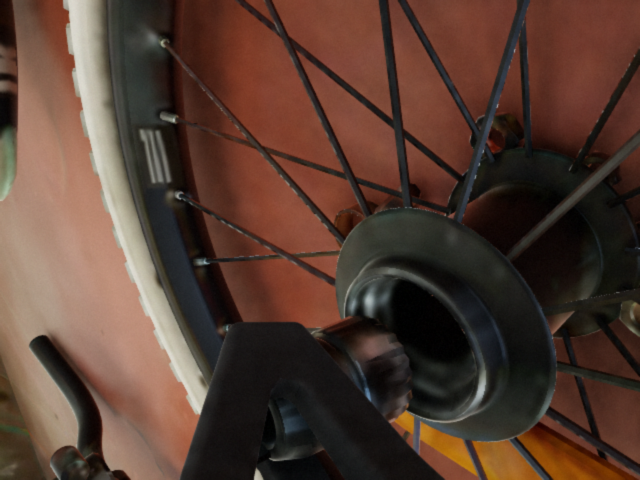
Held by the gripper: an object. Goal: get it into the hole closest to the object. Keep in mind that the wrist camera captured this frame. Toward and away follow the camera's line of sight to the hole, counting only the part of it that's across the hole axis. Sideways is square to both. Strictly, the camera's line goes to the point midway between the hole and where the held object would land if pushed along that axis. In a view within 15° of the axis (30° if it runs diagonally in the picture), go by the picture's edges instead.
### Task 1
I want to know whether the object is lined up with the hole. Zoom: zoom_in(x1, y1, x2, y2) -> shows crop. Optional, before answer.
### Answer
zoom_in(200, 100, 580, 480)
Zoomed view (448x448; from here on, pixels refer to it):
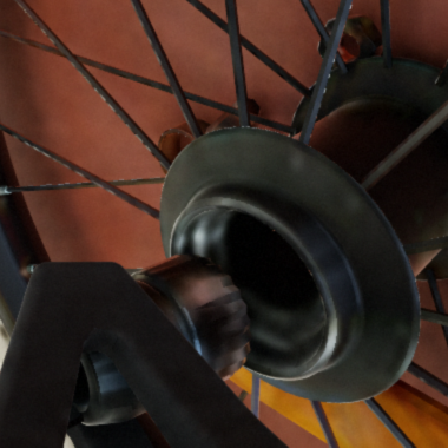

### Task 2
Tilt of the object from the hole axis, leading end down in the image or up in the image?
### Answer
down

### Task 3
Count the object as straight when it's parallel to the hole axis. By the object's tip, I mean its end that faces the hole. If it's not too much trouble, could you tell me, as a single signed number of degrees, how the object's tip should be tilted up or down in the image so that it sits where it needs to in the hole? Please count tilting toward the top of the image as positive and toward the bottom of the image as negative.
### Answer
+12°

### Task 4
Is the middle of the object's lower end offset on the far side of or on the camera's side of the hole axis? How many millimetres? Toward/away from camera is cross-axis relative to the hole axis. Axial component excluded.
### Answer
far side, 3.1 mm
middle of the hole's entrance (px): (242, 292)
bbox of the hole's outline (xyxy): [175, 209, 324, 372]
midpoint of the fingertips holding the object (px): (60, 306)
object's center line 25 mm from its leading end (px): (99, 360)
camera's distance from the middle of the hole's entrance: 13.2 cm
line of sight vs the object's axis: 54°
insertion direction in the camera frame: [0.69, -0.37, 0.62]
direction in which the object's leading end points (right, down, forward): [0.80, -0.21, 0.56]
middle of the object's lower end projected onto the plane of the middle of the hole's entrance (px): (231, 295)
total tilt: 12°
